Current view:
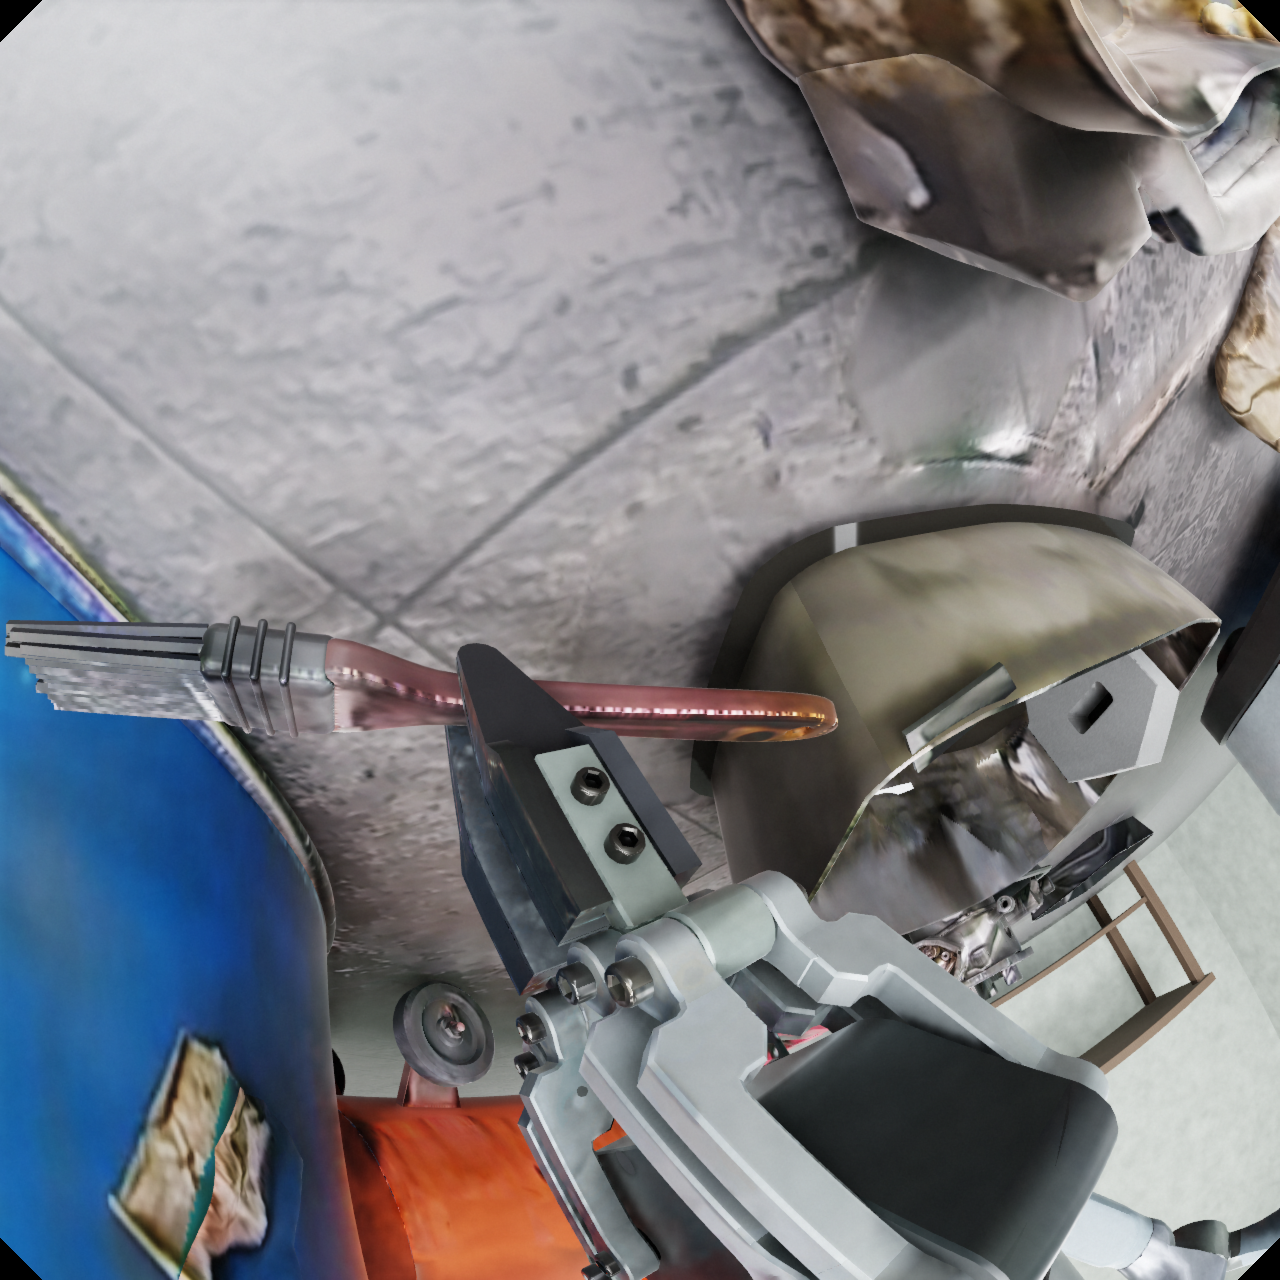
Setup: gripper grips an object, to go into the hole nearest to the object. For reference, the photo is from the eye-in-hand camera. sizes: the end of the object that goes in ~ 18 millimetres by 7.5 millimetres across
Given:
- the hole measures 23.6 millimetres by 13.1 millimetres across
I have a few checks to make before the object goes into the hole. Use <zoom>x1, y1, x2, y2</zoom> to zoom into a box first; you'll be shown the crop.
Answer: <zoom>500, 490, 1190, 1180</zoom>
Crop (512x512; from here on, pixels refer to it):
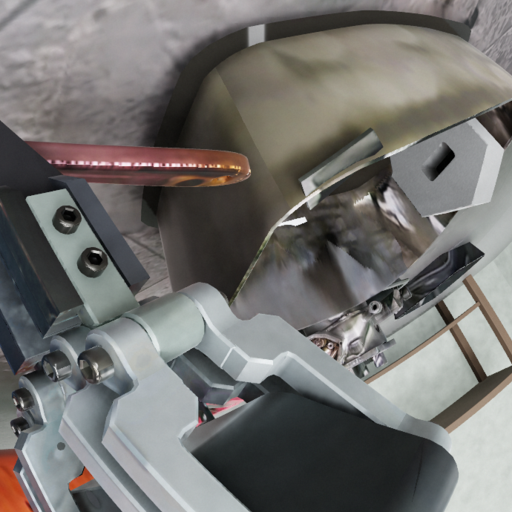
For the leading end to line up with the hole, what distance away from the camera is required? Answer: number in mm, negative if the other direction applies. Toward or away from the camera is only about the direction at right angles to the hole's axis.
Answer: -12
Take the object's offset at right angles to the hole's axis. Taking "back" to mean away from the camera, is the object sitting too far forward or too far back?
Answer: too far back
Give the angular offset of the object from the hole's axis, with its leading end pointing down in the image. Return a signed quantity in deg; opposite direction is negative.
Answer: -1
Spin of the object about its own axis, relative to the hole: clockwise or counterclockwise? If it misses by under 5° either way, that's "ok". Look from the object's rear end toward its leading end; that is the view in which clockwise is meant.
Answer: Clockwise
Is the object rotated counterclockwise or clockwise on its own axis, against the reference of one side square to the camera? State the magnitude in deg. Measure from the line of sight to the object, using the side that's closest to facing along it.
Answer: 22° counterclockwise
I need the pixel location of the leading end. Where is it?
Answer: (244, 170)
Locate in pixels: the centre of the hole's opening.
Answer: (437, 161)
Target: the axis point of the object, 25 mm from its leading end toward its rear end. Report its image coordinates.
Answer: (191, 168)
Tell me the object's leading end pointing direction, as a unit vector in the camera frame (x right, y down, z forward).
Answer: [0.89, 0.10, 0.45]
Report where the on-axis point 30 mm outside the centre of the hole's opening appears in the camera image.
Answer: (420, 159)
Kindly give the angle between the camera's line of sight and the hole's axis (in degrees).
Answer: 20
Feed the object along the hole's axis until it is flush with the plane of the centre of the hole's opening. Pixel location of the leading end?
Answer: (419, 177)
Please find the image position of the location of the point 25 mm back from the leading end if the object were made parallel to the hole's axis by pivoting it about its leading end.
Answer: (191, 167)
